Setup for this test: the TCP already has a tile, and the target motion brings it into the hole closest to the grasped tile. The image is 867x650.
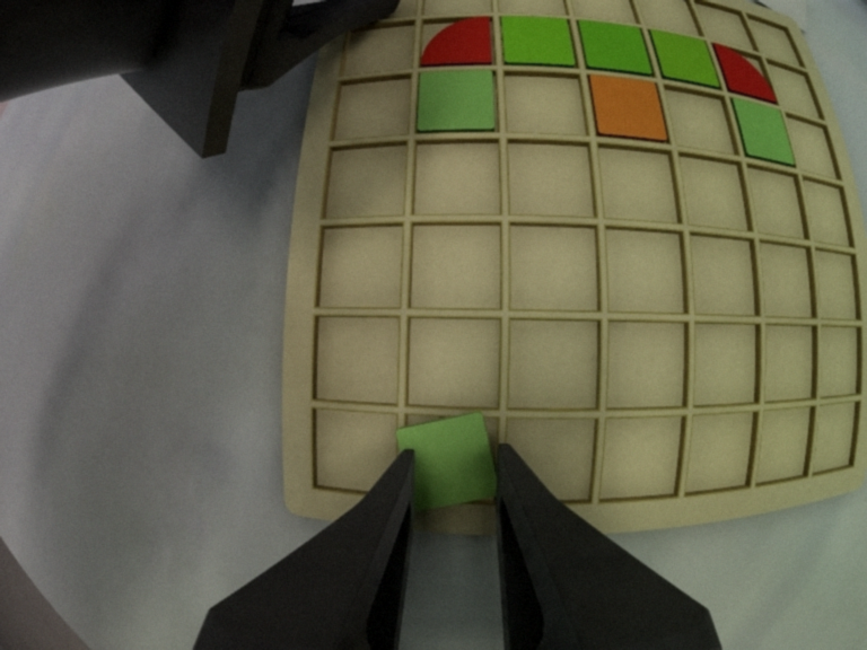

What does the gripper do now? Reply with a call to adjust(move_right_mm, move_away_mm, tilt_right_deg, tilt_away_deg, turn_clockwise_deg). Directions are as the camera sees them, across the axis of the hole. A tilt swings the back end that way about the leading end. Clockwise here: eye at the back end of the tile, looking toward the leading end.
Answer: adjust(0.4, 0.2, 0, 1, 15)
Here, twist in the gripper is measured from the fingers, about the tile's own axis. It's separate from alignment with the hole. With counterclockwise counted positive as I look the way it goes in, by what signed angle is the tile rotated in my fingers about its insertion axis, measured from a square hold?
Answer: 14°
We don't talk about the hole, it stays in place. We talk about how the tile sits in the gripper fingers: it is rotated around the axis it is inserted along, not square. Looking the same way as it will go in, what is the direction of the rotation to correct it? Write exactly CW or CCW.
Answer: CW
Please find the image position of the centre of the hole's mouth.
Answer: (450,460)
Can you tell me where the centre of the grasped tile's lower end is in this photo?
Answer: (448,460)
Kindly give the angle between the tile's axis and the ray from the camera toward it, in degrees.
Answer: 14
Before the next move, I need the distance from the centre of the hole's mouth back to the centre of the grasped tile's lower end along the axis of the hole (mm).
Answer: 0.9
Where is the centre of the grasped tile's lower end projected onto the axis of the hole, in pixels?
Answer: (449,461)
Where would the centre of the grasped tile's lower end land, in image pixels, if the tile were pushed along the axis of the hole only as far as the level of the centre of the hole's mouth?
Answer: (448,459)
